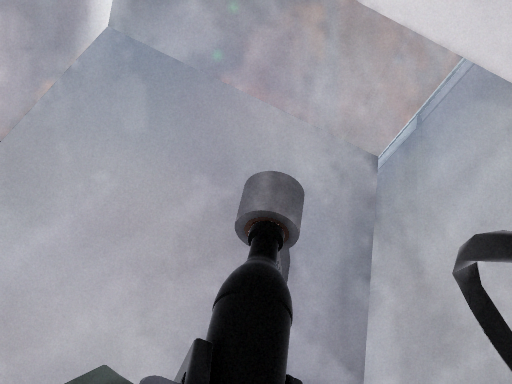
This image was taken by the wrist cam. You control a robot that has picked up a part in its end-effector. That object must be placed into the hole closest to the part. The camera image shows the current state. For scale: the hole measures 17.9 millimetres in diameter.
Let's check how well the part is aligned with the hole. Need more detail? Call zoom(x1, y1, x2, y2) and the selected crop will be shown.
zoom(170, 184, 370, 384)
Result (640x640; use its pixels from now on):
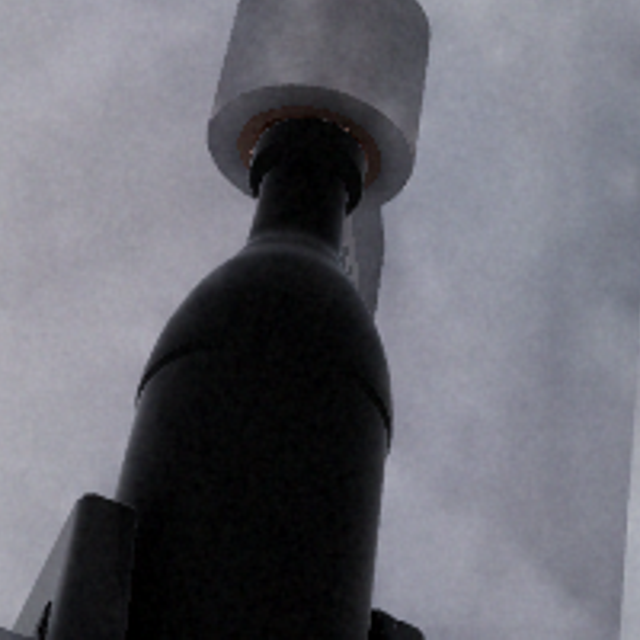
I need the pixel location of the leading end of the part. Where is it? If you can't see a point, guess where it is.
(310, 157)
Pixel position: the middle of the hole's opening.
(309, 154)
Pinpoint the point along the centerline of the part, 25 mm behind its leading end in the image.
(288, 278)
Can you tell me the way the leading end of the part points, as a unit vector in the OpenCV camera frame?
[0.14, -0.59, 0.80]
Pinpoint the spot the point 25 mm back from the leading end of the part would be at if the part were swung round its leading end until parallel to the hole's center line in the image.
(283, 297)
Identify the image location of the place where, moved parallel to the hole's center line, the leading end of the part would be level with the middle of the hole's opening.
(314, 135)
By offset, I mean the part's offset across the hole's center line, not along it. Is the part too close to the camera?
Yes.
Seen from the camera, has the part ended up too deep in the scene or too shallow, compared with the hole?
Too shallow
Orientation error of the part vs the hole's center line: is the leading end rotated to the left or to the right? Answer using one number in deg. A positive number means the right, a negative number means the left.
0
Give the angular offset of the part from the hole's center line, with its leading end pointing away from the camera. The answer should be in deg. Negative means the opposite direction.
10
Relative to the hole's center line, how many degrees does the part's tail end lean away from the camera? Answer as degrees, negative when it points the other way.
-10
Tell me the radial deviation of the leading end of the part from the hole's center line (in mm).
4.5
